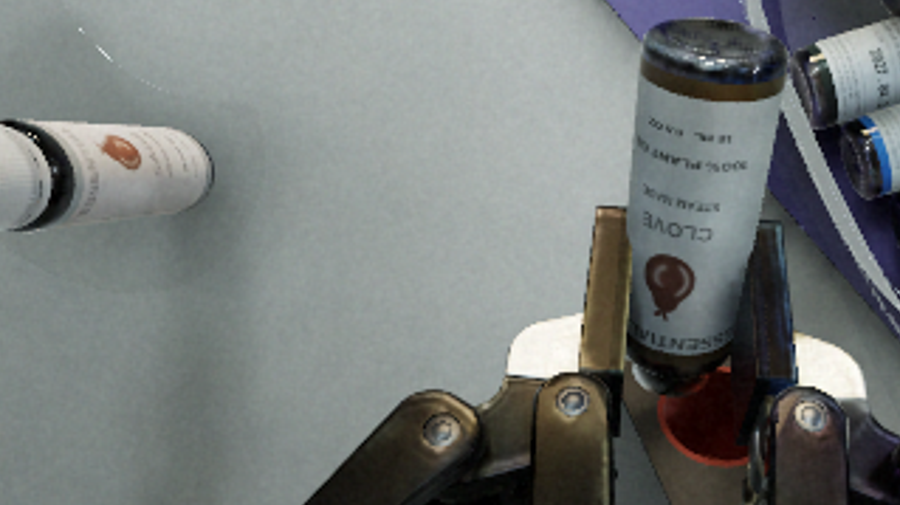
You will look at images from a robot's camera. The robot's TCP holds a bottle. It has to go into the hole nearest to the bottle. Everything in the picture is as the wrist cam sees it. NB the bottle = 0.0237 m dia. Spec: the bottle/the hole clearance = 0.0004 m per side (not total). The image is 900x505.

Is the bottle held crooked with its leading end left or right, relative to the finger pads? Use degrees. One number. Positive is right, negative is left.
-1
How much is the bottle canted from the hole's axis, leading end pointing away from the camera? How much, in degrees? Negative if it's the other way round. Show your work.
If it were straight, the bottle would be seen about 40° from end-on
It's seen about 49° from end-on
Its back end leans 49 - 40 = 9° farther from the camera, so its leading end points closer to the camera
=> -9
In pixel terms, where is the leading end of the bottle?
(670, 370)
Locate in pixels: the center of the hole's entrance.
(718, 413)
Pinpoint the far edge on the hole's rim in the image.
(725, 371)
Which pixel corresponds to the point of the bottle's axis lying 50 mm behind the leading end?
(701, 152)
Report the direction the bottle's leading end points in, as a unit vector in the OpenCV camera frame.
[-0.09, 0.82, 0.57]
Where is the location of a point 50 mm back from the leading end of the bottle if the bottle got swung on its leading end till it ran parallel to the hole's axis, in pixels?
(701, 177)
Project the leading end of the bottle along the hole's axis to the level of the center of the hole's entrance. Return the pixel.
(664, 410)
